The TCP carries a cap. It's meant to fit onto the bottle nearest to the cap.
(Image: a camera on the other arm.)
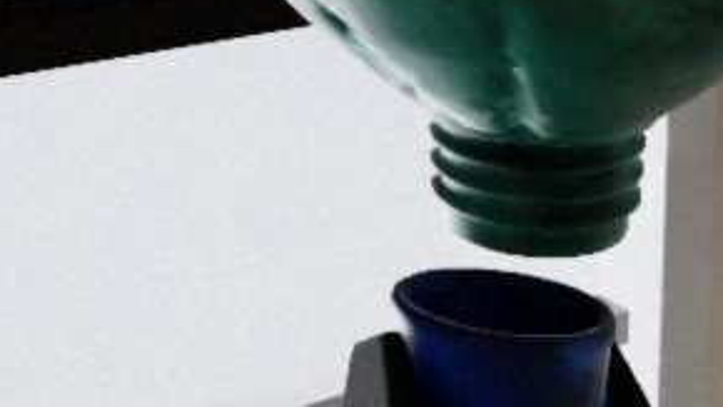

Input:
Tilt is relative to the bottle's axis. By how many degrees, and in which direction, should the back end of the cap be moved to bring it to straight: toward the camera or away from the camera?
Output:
8°, away from the camera

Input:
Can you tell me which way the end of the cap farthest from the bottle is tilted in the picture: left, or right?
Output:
Left

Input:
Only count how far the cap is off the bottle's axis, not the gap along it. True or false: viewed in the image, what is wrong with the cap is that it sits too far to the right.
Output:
False

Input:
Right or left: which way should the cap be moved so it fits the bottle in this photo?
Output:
right

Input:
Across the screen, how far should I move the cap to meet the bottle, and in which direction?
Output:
4.5 mm to the right

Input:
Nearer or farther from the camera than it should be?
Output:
farther

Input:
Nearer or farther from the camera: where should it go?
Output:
nearer

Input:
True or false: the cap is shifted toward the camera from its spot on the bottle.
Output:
False
